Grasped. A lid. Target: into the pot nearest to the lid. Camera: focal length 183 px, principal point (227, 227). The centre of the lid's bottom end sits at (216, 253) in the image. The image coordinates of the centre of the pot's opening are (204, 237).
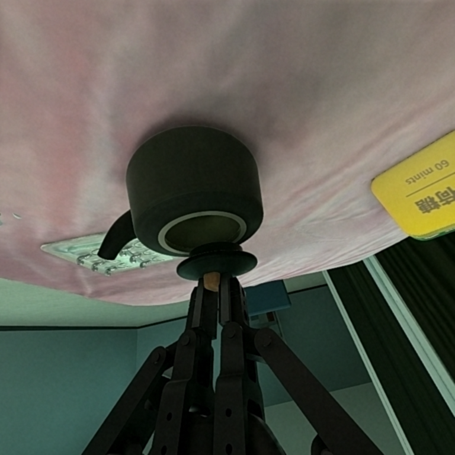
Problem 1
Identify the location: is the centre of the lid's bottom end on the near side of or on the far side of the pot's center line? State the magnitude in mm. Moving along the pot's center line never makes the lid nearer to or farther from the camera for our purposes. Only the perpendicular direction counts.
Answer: 25.0 mm to the far side
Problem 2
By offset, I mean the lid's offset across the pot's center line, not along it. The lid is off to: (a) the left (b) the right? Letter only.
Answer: b
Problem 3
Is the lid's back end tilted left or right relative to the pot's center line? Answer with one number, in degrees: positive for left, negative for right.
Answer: +4
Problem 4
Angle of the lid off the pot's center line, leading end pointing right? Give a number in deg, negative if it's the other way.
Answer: +4
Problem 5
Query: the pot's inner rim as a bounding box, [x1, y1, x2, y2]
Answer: [164, 215, 241, 252]
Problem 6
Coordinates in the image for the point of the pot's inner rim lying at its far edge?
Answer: (207, 251)
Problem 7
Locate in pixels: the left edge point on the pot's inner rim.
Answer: (165, 243)
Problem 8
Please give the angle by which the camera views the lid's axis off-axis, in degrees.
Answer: 68
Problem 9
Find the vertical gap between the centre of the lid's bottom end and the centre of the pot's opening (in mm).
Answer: 3.1
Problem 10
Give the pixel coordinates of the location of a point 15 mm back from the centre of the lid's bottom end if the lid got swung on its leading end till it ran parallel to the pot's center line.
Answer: (219, 271)
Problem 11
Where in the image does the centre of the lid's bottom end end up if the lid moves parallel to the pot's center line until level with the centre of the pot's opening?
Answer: (215, 249)
